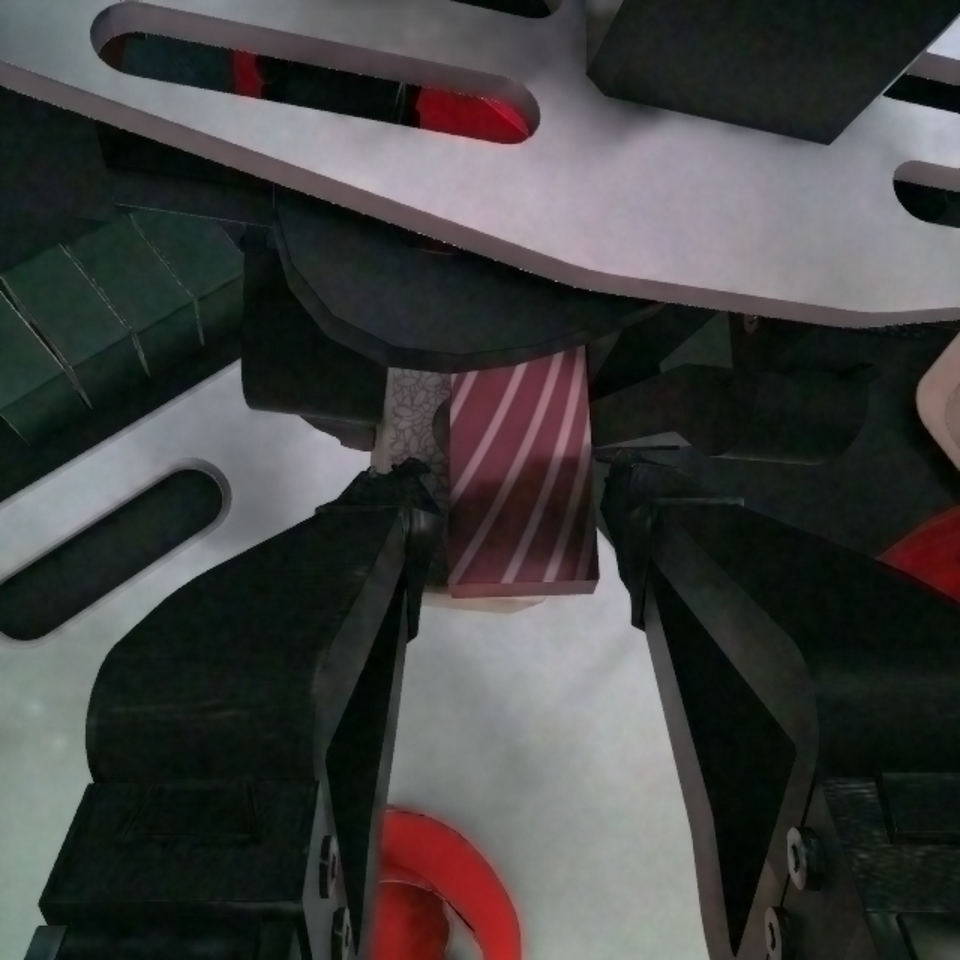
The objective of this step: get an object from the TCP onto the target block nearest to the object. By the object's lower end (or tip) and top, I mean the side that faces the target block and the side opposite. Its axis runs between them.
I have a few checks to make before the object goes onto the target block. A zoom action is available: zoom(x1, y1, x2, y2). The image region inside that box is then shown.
zoom(270, 140, 860, 730)
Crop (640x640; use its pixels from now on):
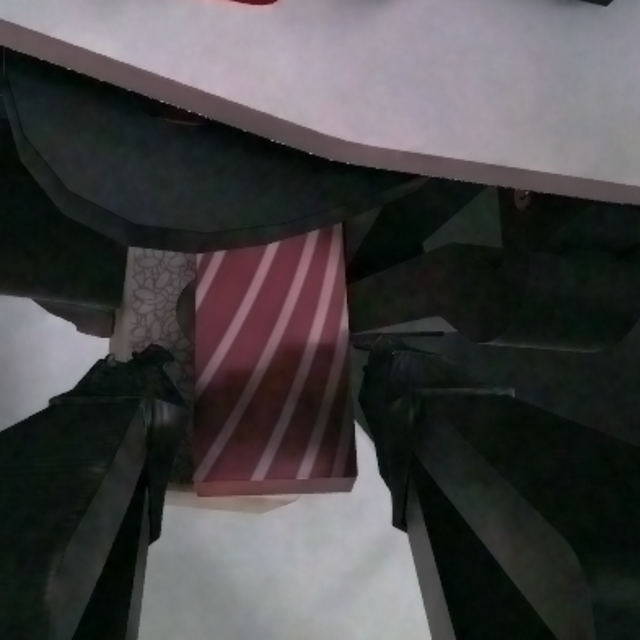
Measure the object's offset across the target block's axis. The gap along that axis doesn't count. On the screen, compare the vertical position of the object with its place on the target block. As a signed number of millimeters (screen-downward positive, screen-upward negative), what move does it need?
-1 mm
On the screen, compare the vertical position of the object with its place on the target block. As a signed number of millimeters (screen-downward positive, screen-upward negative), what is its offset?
+1 mm
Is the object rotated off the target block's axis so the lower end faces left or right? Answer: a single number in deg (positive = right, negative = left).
15
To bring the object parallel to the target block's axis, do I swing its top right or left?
right
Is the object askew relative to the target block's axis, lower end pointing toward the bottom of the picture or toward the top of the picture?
down
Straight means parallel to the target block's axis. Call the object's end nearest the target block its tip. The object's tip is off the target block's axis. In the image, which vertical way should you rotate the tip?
Up
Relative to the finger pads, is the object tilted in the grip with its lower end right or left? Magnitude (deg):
right, 2°
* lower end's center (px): (270, 289)
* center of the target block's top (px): (218, 310)
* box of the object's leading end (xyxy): [197, 115, 351, 496]
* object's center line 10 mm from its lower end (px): (270, 261)
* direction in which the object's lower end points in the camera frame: [0.04, 0.40, 0.92]
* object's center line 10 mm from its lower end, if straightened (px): (287, 269)
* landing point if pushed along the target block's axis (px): (246, 318)
